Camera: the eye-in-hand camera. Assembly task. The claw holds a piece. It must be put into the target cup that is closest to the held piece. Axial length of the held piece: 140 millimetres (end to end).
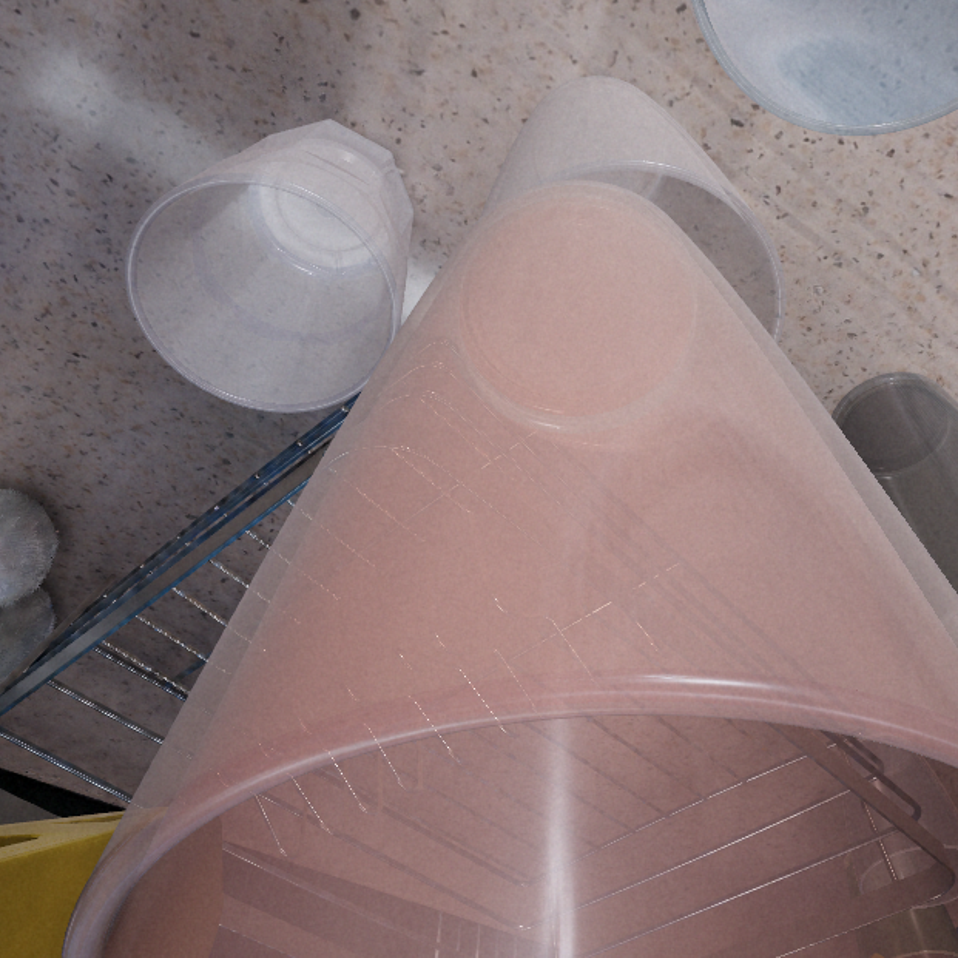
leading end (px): (574, 303)
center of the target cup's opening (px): (620, 323)
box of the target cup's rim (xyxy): [463, 170, 776, 446]
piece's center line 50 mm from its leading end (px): (581, 422)
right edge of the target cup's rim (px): (778, 307)
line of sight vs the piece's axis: 25°
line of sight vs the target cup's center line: 30°
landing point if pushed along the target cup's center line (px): (573, 279)
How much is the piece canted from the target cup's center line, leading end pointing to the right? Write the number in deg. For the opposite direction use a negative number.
0
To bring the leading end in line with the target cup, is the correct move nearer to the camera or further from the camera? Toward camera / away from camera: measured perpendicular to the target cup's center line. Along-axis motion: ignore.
further
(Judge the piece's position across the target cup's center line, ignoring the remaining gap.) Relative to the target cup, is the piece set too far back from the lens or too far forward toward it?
Too far forward toward the lens, 13.5 mm.
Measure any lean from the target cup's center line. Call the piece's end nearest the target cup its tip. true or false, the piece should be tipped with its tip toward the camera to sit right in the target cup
true
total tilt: 3°
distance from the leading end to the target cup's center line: 17.0 mm
